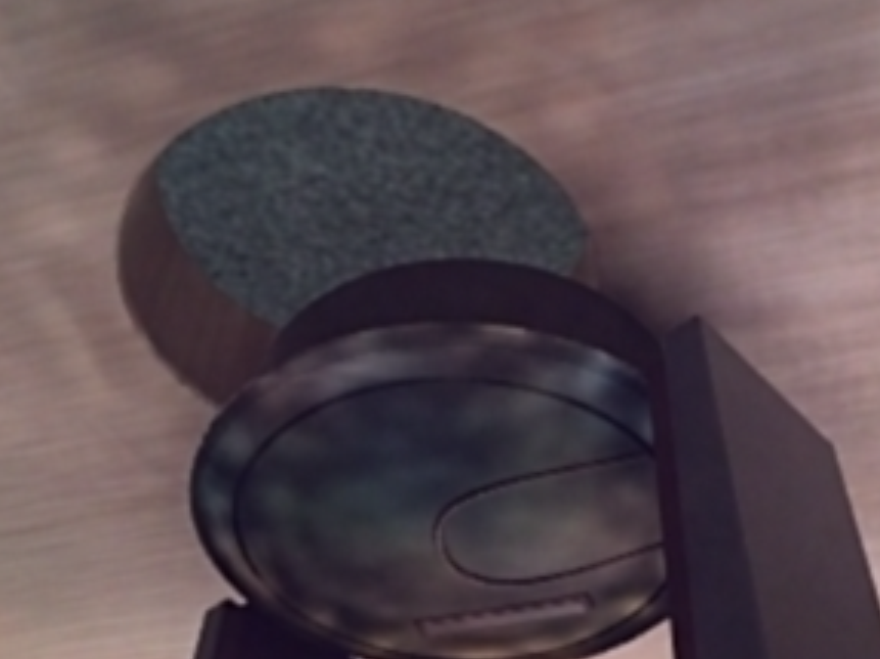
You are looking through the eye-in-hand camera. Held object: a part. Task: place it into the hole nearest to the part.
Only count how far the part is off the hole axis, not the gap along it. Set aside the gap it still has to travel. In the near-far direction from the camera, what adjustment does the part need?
Move it nearer the camera.
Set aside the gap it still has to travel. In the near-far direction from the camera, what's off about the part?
It's too far from the camera.
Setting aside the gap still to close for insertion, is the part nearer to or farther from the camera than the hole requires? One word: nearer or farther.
farther
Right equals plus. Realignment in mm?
-11.7 mm
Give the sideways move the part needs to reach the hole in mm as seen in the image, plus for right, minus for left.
-11.7 mm
